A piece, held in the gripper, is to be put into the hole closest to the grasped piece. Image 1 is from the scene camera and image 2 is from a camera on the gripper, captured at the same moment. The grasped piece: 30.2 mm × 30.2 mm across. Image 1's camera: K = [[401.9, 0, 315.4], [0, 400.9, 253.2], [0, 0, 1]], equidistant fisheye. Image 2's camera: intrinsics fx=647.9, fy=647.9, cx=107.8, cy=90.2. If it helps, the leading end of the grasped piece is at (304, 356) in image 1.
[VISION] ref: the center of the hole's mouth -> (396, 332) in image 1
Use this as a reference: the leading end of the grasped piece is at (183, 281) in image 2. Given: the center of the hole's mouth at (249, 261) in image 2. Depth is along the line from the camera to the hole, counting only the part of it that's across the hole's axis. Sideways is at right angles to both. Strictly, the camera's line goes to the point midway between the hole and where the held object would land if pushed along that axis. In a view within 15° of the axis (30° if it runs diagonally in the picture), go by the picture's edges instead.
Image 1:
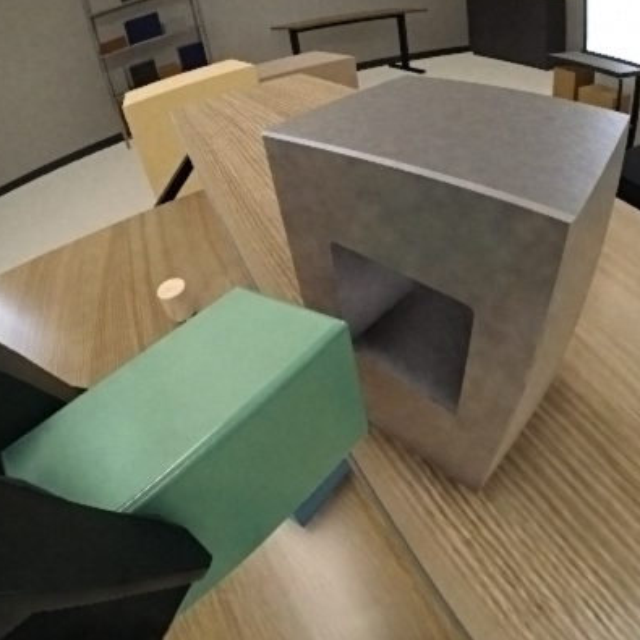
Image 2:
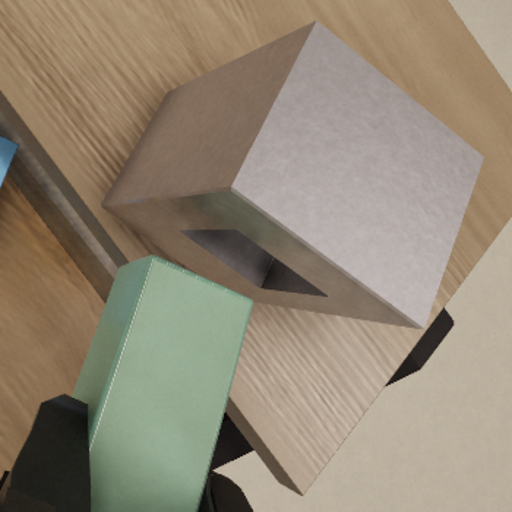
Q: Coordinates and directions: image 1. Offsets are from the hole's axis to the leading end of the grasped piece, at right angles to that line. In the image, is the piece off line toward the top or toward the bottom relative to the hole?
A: Toward the top

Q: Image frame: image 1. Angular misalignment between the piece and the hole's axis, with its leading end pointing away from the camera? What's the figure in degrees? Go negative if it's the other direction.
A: 9

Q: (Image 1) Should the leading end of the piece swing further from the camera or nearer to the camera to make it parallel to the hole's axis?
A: Nearer

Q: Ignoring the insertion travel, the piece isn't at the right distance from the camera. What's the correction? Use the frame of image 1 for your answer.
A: Bring it closer to the camera.

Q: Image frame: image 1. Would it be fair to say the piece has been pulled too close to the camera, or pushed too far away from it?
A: pushed

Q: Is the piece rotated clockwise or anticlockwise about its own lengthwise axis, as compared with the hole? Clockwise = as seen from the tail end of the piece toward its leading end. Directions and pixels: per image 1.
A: Anticlockwise

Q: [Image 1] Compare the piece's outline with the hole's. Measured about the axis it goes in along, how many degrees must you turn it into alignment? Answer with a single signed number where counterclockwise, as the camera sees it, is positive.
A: -8 degrees

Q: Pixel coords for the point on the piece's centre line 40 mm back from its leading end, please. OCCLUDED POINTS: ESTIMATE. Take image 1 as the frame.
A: (153, 484)

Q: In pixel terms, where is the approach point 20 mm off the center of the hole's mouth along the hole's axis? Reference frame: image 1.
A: (324, 397)

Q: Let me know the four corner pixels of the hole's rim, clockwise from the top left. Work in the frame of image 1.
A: (328, 239), (475, 308), (455, 416), (347, 346)

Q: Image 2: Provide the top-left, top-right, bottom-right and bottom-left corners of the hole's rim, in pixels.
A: (178, 230), (235, 228), (330, 297), (260, 288)

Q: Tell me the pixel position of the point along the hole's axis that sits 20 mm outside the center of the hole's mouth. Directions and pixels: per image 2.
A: (217, 326)

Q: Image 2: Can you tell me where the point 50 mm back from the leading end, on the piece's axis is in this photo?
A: (120, 478)

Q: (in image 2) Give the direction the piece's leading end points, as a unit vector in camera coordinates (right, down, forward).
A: [0.35, -0.83, 0.43]

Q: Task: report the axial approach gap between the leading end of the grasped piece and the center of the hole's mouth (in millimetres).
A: 14.3 mm

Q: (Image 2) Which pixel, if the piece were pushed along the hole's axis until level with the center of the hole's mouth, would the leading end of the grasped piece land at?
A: (206, 236)

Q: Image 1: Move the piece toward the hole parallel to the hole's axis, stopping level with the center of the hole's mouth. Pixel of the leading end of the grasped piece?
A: (351, 317)

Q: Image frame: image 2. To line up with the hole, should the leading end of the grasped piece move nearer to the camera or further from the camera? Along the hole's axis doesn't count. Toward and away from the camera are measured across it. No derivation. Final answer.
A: Further
